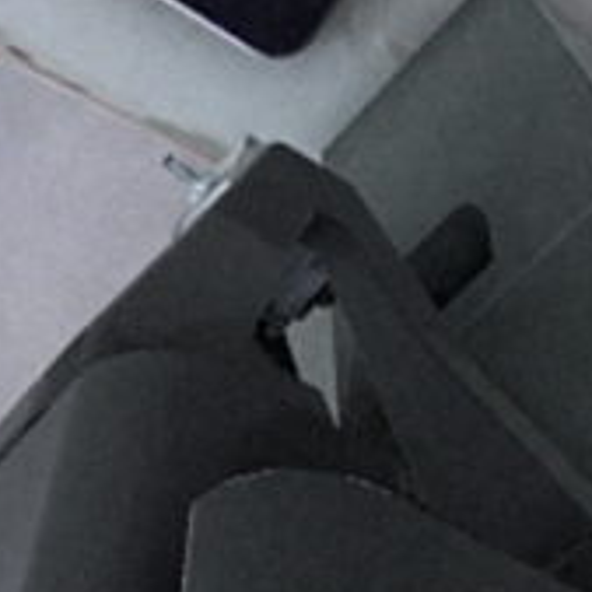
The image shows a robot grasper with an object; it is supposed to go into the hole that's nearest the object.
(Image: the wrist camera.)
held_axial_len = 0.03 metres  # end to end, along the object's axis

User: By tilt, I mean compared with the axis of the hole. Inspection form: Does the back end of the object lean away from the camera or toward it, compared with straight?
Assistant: The back end leans 5° away from the camera.
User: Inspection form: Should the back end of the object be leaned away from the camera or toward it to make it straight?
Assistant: The back end should be leaned 5° toward the camera.
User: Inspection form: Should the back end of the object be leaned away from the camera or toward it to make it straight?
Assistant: The back end should be leaned 5° toward the camera.
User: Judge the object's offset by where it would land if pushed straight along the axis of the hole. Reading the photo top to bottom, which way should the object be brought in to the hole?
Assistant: Toward the top
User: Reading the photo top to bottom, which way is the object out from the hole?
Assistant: Toward the bottom
